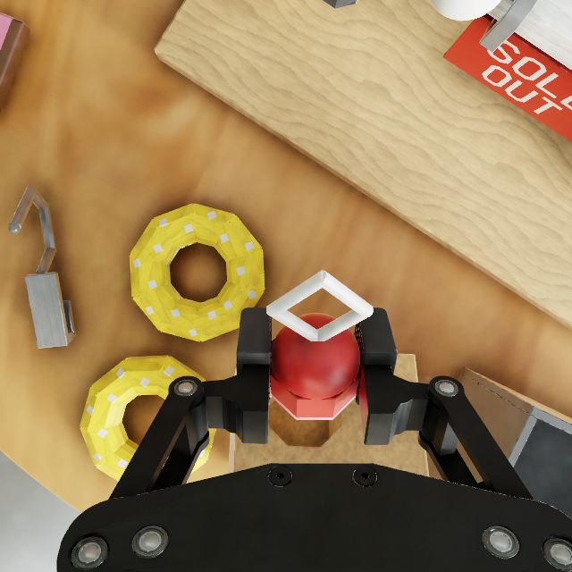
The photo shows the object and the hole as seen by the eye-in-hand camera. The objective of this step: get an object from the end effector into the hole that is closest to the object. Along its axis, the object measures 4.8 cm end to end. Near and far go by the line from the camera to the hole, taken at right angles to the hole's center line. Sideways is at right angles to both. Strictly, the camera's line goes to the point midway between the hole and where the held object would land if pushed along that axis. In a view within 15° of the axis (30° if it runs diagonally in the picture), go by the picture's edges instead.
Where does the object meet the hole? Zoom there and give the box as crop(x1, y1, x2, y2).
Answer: crop(140, 200, 480, 540)
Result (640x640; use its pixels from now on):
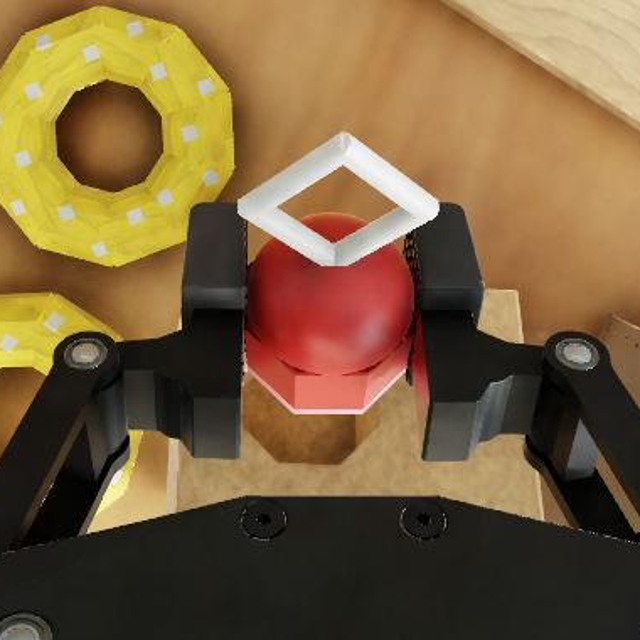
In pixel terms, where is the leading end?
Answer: (325, 340)
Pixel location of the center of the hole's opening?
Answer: (307, 392)
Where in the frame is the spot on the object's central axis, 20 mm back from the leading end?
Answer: (332, 270)
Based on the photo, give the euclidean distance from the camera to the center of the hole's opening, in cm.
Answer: 19.4 cm
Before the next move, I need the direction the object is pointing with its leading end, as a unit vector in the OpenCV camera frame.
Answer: [0.00, 0.56, 0.83]
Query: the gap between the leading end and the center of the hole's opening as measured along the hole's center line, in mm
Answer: 25
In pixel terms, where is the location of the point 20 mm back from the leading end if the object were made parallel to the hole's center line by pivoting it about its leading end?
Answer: (352, 275)
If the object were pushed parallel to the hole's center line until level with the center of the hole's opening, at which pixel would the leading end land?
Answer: (298, 405)
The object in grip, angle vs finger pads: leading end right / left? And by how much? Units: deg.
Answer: 0.3° right
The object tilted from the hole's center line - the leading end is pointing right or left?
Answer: right
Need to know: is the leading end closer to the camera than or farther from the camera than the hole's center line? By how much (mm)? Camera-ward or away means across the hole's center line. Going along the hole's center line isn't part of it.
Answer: 3 mm closer
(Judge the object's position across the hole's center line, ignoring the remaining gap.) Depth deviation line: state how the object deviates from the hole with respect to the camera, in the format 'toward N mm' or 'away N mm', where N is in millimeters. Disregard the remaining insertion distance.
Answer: toward 3 mm
